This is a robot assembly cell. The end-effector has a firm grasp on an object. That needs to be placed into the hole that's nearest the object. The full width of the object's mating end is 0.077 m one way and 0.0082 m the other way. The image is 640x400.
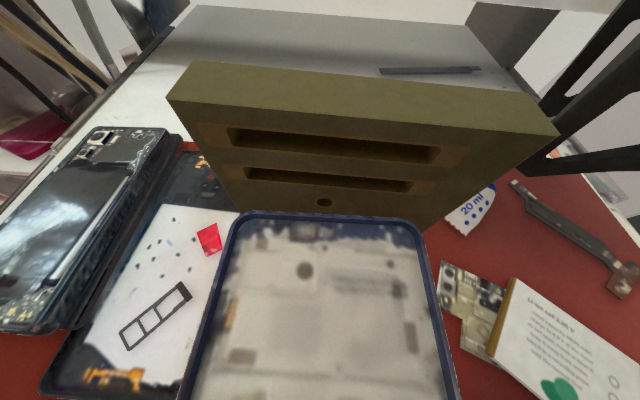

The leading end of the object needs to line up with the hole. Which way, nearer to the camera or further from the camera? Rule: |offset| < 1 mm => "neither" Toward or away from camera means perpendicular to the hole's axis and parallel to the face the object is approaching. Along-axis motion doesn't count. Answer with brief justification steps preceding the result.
Leading end at (326, 216), hole at (328, 180)
Gap along the axis ≈ 17.7 mm
Pushed straight in, it lands at (328, 183)
Its miss has a component of 2.9 px further from the camera
Scale that way ≈ 1.25 px/mm
Offset = 2.9 / 1.25 = 2.3 mm
Answer: Nearer

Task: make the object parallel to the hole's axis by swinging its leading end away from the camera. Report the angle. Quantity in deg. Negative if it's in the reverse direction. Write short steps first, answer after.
If it were straight, the object would be seen about 64° from end-on
It's seen about 63° from end-on
Its tail end leans 64 - 63 = 1° nearer to the camera, so its leading end points further from the camera
Answer: -1

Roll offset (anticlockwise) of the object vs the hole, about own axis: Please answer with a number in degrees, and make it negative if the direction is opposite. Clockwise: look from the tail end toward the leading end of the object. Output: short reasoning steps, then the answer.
Across its leading end, its midline runs from (247, 212) to (407, 221)
Matched to the hole, that would run from (246, 211) to (405, 222)
So it's rolled about 3° anticlockwise
Answer: 3

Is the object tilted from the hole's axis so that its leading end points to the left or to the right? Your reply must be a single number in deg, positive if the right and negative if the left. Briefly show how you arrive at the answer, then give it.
Leading end at (326, 216)
50 mm back along its center line: (321, 367)
If it were straight, that would be at (318, 366)
The difference has a component of 2.5 px to the right
At about 3.34 px/mm, that's 2.5 / 3.34 = 0.7 mm
Its tail end leans asin(0.7 / 50) = 1° that way, so its leading end points to the left
Answer: -1
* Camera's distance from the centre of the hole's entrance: 9.3 cm
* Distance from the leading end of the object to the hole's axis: 2.3 mm
